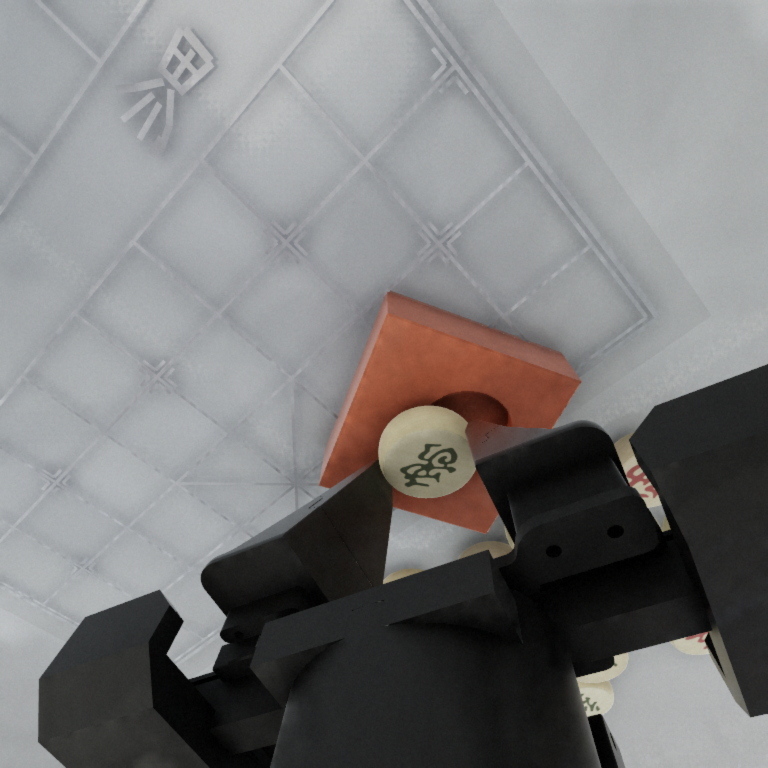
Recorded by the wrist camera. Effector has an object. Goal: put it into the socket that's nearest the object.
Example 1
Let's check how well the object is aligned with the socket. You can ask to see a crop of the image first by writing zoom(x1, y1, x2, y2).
zoom(250, 280, 570, 600)
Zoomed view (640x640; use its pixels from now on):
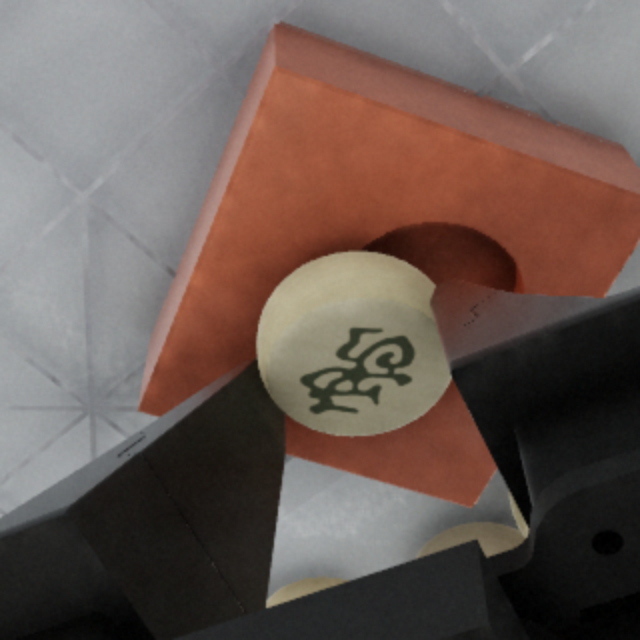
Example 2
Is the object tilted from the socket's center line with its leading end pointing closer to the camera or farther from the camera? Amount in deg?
Closer, 6.1°
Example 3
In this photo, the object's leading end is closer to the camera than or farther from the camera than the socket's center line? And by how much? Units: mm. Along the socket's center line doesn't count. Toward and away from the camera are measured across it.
Closer, 3.2 mm
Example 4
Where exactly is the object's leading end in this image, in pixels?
(353, 322)
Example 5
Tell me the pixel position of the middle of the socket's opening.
(428, 305)
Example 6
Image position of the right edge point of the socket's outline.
(524, 289)
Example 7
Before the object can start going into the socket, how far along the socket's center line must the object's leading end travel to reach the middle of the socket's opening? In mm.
5.9 mm
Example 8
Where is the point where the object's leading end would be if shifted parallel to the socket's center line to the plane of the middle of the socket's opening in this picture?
(350, 305)
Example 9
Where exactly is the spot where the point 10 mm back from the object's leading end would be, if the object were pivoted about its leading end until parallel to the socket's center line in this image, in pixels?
(356, 353)
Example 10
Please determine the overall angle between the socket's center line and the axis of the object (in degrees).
6.1°
